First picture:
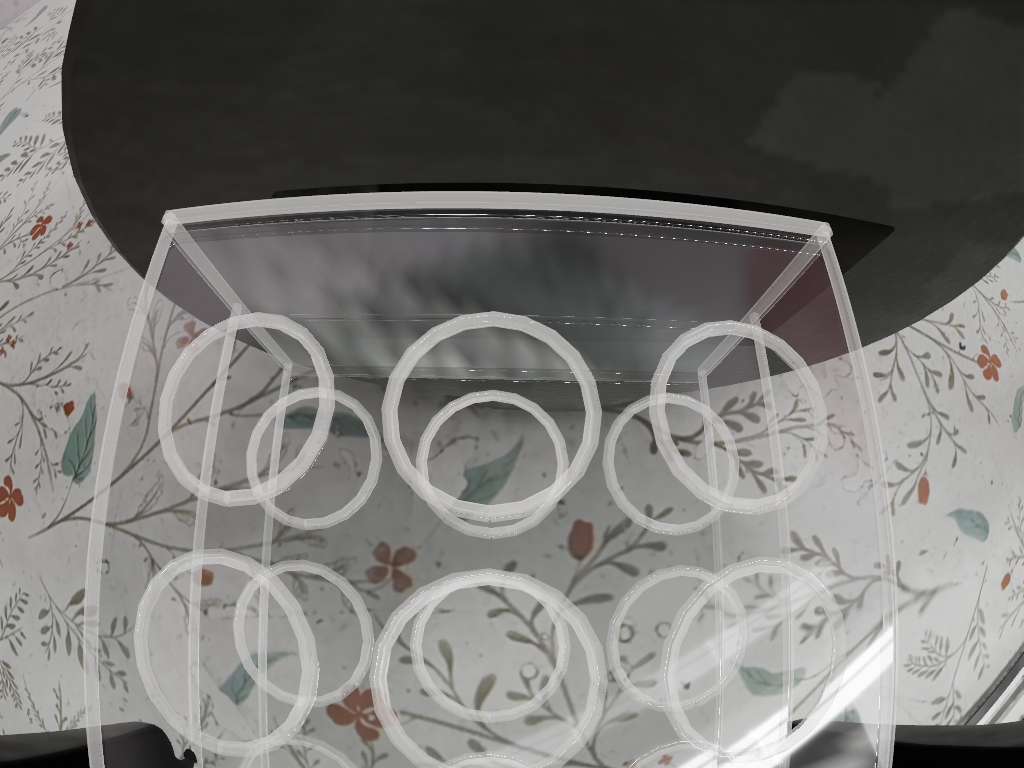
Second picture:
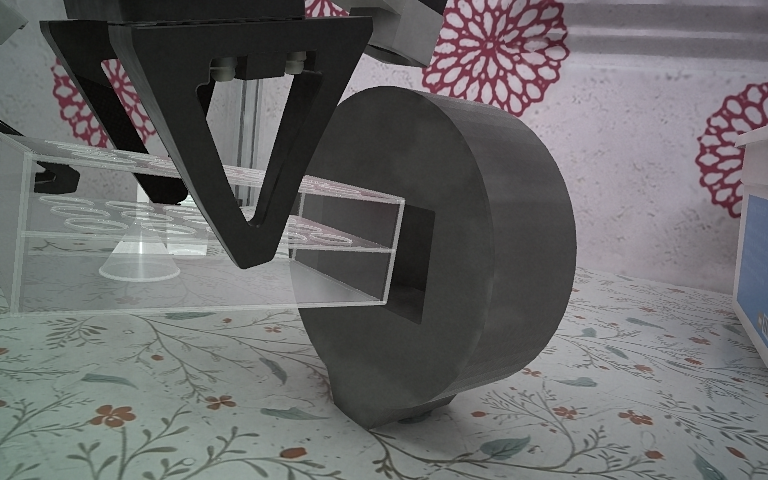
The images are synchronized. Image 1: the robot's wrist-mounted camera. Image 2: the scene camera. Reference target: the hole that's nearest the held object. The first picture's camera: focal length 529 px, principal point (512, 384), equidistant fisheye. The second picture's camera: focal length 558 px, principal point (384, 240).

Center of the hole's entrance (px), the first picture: (587, 284)
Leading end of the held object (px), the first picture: (495, 300)
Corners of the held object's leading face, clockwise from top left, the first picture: (161, 208), (833, 220), (703, 369), (287, 362)
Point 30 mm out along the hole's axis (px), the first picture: (596, 494)
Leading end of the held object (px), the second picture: (343, 233)
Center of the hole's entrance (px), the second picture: (368, 248)
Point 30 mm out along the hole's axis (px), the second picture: (311, 251)
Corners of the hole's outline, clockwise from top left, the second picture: (324, 184), (435, 211), (420, 325), (316, 275)
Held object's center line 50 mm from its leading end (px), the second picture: (242, 227)
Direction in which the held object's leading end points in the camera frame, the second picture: [0.76, 0.05, 0.65]
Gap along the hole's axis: 5 mm
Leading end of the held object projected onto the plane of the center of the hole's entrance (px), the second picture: (351, 233)
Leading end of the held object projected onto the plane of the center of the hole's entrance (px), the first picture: (495, 269)
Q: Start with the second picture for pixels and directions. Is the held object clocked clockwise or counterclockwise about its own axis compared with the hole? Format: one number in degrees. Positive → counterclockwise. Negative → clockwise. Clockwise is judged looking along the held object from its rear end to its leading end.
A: 0.0
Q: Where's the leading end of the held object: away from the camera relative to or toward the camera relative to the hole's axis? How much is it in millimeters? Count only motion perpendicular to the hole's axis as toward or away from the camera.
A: Away, 12 mm
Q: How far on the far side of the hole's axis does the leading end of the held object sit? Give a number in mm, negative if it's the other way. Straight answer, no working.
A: 12
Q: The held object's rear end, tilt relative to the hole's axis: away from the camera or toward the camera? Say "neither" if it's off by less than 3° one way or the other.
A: neither
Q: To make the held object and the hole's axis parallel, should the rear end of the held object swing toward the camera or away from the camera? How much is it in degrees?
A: Away, 0.8°
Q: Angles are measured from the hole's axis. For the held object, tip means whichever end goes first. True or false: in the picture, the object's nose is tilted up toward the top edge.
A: False
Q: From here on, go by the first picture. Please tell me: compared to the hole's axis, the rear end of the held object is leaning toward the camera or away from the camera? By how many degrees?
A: Toward, 4.6°
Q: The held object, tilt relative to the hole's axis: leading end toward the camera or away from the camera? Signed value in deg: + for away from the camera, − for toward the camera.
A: 4.6
